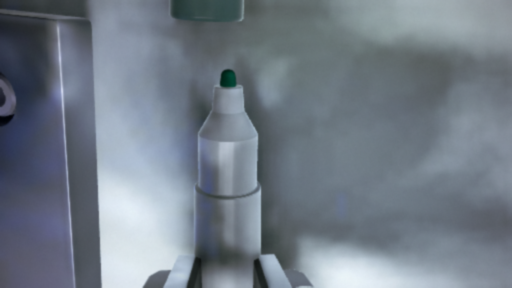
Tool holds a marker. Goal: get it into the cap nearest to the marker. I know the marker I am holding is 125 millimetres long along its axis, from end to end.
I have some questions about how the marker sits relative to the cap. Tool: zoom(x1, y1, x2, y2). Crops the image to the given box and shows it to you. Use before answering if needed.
zoom(130, 0, 320, 190)
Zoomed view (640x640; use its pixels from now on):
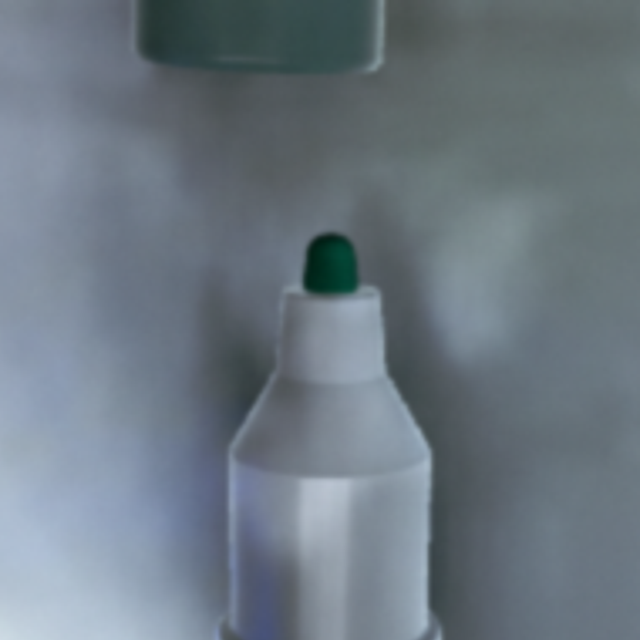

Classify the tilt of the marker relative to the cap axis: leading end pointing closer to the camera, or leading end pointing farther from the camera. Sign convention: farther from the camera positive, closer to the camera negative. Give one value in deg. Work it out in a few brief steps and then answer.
Leading end at (331, 234)
30 mm back along its center line: (328, 623)
If it were straight, that would be at (317, 616)
The difference has a component of 7.6 px closer to the camera
At about 5.36 px/mm, that's 7.6 / 5.36 = 1.4 mm
Its back end leans asin(1.4 / 30) = 3° that way, so its leading end points farther from the camera
Answer: 3

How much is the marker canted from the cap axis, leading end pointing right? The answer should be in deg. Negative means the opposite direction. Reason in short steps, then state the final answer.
Leading end at (331, 234)
30 mm back along its center line: (328, 623)
If it were straight, that would be at (317, 616)
The difference has a component of 10.7 px right
At about 12.89 px/mm, that's 10.7 / 12.89 = 0.8 mm
Its back end leans asin(0.8 / 30) = 2° that way, so its leading end points left
Answer: -2

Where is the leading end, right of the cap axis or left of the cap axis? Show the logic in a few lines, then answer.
Leading end at (331, 234), cap at (257, 62)
Gap along the axis ≈ 11.7 mm
Pushed straight in, it lands at (336, 66)
Its miss has a component of 79.4 px right
Scale that way ≈ 14.51 px/mm
Offset = 79.4 / 14.51 = 5.5 mm
Answer: right

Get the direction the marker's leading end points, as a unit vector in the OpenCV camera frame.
[0.02, -0.96, -0.29]

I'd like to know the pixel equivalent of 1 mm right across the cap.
14.6

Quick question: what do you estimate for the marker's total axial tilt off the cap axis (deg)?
3°
